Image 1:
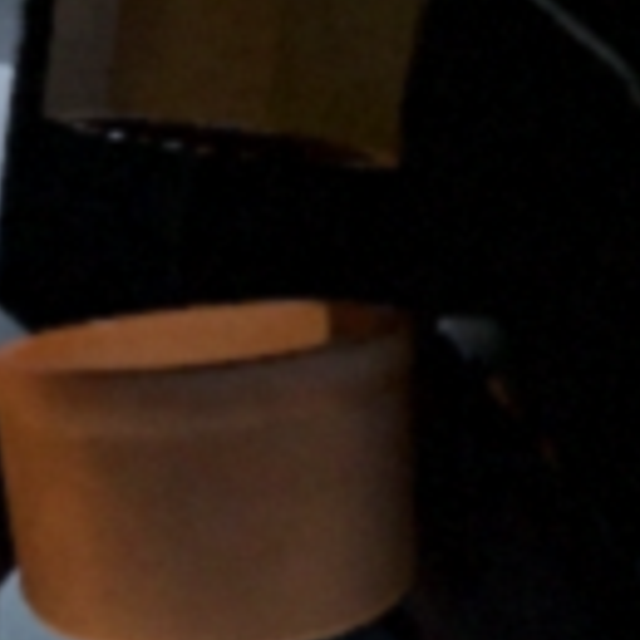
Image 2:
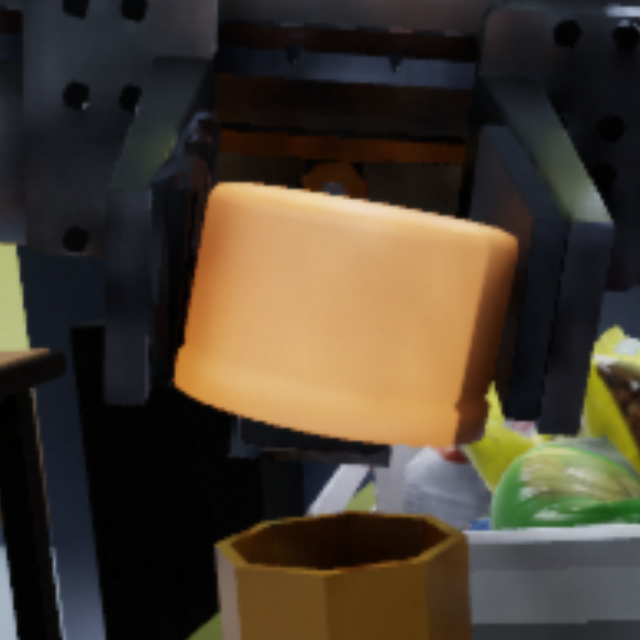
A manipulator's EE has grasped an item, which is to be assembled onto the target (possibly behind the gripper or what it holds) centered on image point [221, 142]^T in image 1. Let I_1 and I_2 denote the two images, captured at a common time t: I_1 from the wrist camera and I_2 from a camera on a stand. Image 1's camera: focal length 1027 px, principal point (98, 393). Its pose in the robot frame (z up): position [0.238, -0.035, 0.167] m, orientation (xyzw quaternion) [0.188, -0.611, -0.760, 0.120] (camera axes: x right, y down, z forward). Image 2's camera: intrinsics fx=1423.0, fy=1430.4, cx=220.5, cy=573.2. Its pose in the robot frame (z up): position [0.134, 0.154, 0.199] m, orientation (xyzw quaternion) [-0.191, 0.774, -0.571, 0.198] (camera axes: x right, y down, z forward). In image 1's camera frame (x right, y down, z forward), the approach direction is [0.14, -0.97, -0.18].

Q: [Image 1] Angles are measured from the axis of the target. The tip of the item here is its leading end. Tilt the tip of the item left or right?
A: Right

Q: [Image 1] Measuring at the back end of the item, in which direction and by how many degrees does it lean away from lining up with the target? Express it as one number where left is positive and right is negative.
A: -14°

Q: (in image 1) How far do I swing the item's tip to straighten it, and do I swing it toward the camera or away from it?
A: 2°, away from the camera

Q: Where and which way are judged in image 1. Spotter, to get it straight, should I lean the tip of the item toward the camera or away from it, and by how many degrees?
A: Away from the camera, 2°

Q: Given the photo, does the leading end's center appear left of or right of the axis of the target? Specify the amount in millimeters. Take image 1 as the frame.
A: 0.0 mm

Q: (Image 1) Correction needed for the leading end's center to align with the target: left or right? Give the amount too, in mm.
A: 0.0 mm

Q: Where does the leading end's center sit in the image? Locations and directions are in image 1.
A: (191, 333)

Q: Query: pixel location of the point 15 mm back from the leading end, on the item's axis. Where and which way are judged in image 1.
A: (210, 527)

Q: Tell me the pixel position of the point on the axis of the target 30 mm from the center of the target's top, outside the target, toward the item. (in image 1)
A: (158, 543)

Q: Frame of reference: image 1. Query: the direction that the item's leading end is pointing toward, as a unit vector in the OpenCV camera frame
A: [-0.11, -0.98, -0.19]

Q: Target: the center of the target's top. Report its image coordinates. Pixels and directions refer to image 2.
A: (338, 539)

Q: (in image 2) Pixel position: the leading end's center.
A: (328, 404)

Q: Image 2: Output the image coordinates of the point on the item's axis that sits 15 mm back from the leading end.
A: (357, 250)

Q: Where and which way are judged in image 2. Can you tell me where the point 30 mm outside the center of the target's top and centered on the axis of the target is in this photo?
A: (317, 235)

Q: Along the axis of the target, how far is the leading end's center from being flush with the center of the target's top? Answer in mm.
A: 13.8 mm

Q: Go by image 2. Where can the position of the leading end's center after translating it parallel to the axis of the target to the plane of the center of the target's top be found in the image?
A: (337, 539)

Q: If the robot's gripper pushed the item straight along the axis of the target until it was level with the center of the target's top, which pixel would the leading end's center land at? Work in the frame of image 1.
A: (221, 142)
